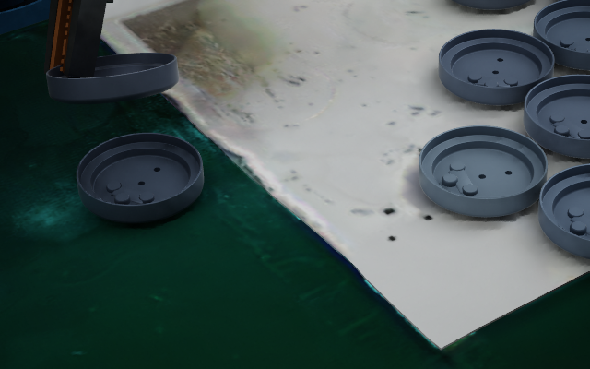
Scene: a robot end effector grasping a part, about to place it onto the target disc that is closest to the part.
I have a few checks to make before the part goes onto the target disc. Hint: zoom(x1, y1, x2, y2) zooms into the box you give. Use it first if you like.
zoom(0, 0, 290, 290)
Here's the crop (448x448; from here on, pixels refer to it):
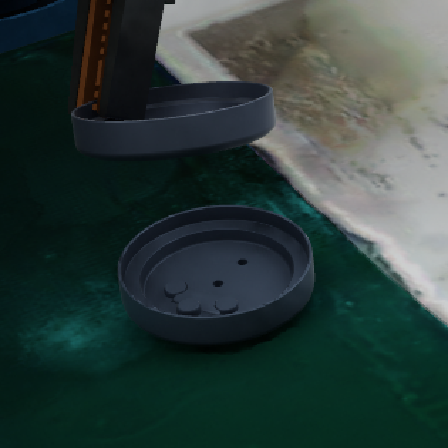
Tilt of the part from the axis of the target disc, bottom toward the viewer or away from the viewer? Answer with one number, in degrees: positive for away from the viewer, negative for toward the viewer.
-21.4
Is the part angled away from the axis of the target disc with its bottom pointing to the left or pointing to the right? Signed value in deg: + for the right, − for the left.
+0.3
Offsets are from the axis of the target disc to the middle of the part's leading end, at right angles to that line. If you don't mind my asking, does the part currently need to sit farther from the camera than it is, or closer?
closer
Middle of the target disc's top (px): (215, 259)
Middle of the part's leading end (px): (177, 141)
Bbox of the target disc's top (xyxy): [117, 204, 312, 317]
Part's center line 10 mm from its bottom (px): (173, 110)
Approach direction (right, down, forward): [0.04, 0.81, 0.59]
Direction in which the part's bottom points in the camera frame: [0.10, 0.96, 0.26]
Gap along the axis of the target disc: 42.3 mm
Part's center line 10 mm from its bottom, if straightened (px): (174, 114)
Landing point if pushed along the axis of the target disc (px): (192, 250)
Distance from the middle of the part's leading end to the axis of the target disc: 9.8 mm
